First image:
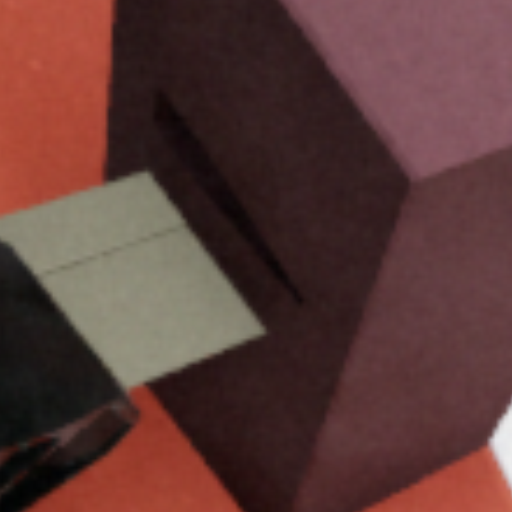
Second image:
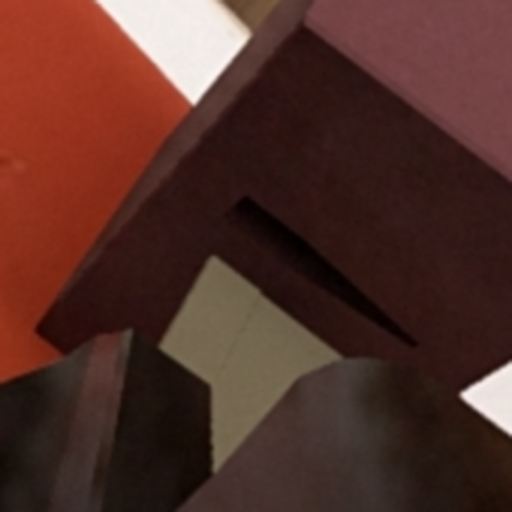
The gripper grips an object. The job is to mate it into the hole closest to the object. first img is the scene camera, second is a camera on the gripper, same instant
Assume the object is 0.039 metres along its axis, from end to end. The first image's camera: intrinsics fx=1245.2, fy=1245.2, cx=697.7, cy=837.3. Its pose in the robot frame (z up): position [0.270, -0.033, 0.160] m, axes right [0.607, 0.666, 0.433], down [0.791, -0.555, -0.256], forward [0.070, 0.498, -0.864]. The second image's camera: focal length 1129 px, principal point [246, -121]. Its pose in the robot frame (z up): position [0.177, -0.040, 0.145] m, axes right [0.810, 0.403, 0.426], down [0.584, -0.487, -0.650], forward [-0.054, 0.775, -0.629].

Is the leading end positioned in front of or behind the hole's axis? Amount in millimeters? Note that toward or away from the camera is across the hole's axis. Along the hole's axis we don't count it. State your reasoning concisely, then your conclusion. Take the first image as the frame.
The first image: leading end at [207, 253], hole at [229, 204]
The second image: leading end at [284, 313], hole at [324, 275]
Let g be the gap along the axis, d the offset away from the first image's camera, and s the offset downward in the first image
s ≈ 3.3 mm
In the first image it looks 4.2 mm out along the axis: 0.89 g + 0.45 d - 0.01 s = 4.2
In the second image it looks -2.2 mm across the axis (right is positive): -0.71 d + 0.7 s = -2.2
Solving: g = 1.5 mm, d = 6.4 mm
Answer: 6.4 mm behind

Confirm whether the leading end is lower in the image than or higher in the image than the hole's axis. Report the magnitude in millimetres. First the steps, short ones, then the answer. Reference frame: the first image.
Leading end at [207, 253], hole at [229, 204]
Gap along the axis ≈ 1.5 mm
Pushed straight in, it lands at [219, 249]
Its miss has a component of 38.2 px toward the bottom of the picture
Scale that way ≈ 11.46 px/mm
Offset = 38.2 / 11.46 = 3.3 mm
Answer: 3.3 mm lower
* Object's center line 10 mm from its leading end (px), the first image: [120, 285]
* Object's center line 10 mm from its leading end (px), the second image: [246, 392]
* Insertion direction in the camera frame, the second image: [0.40, -0.49, 0.78]
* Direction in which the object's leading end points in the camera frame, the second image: [0.40, -0.48, 0.79]
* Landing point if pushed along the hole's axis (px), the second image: [289, 302]

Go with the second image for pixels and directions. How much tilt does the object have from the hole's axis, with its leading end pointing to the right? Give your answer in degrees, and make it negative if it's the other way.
0

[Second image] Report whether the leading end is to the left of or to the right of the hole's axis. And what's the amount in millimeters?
2.1 mm left

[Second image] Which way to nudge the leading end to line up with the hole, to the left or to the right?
Right
